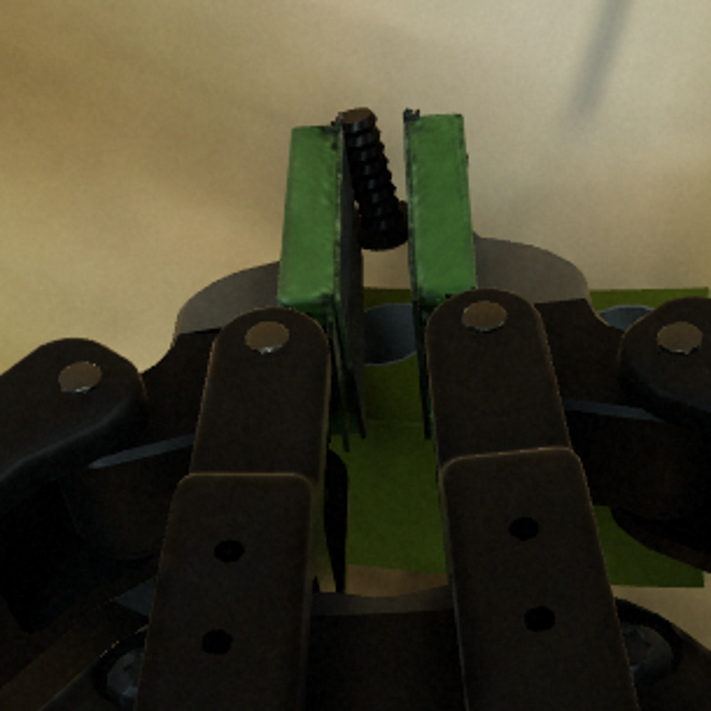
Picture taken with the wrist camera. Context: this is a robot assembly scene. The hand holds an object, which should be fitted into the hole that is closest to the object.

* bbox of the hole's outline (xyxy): [341, 305, 430, 363]
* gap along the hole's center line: 11.4 mm
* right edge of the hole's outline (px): (430, 321)
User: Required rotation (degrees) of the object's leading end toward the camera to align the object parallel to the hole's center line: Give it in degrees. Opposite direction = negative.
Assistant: -6
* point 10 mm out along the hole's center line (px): (369, 278)
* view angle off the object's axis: 62 degrees
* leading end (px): (388, 241)
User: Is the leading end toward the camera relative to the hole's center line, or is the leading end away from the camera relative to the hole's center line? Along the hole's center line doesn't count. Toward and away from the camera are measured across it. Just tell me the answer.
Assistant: away
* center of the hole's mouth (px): (385, 333)
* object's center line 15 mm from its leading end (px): (361, 145)
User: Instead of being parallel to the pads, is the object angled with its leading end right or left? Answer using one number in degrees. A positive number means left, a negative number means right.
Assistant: -9
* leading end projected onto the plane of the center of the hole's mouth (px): (405, 304)
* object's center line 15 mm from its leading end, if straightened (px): (364, 150)
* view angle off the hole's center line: 52 degrees
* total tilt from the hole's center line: 6 degrees
